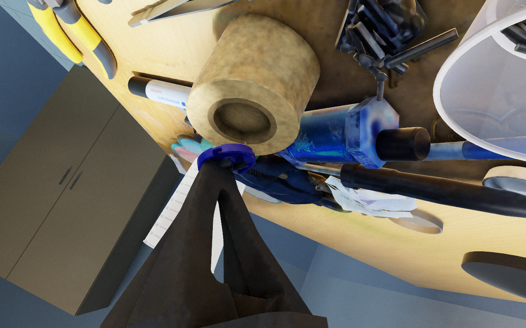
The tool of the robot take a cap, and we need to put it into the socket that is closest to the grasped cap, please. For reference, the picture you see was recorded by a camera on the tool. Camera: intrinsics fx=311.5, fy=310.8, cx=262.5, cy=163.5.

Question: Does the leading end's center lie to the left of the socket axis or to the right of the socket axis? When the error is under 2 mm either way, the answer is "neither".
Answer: Left
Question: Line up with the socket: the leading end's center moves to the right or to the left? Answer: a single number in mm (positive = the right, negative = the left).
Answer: 5
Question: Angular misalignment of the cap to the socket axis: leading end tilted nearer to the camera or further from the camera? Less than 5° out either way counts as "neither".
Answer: neither
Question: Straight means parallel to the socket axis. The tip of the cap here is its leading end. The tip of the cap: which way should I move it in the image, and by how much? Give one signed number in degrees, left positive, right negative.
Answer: -22°
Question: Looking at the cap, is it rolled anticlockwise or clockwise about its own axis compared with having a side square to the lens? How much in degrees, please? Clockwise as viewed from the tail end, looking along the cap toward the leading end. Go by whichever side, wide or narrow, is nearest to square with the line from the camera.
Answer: Anticlockwise, 14°
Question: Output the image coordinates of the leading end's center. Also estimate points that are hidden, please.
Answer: [224, 149]
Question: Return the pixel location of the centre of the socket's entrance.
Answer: [242, 123]
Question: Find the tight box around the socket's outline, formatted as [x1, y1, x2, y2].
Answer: [213, 102, 270, 140]
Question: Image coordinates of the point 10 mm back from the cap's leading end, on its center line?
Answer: [227, 167]
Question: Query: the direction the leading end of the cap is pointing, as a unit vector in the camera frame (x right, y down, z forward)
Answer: [-0.21, -0.88, 0.43]
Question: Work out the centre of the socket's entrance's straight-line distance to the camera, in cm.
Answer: 16.0 cm
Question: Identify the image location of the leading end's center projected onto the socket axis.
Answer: [234, 151]
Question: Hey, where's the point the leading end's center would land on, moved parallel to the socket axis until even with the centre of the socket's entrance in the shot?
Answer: [232, 121]
